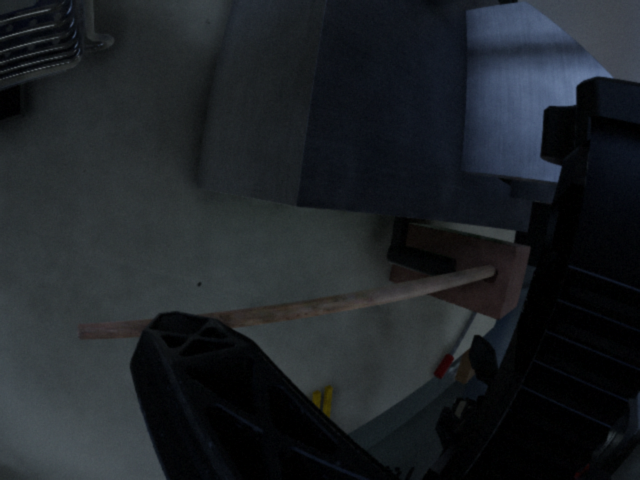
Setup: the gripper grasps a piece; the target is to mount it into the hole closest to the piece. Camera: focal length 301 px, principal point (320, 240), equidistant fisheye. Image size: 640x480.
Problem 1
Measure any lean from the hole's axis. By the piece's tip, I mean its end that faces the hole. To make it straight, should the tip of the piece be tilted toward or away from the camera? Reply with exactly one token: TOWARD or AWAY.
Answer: AWAY
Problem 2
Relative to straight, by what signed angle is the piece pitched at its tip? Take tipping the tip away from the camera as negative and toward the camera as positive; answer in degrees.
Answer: +5°
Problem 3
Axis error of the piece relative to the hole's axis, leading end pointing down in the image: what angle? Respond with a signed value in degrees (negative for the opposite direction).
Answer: 0
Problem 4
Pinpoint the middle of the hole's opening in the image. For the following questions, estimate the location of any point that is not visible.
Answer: (489, 274)
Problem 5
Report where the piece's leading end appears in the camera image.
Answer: (490, 270)
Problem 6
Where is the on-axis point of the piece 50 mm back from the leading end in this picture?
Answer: (460, 278)
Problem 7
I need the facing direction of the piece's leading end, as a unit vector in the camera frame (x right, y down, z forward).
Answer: [0.82, -0.01, 0.57]
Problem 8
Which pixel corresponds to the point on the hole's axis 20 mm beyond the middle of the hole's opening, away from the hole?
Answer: (481, 276)
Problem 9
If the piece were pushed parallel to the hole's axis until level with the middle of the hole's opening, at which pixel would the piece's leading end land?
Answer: (492, 270)
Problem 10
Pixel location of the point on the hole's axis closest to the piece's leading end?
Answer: (487, 275)
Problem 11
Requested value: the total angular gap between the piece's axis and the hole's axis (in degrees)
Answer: 5°
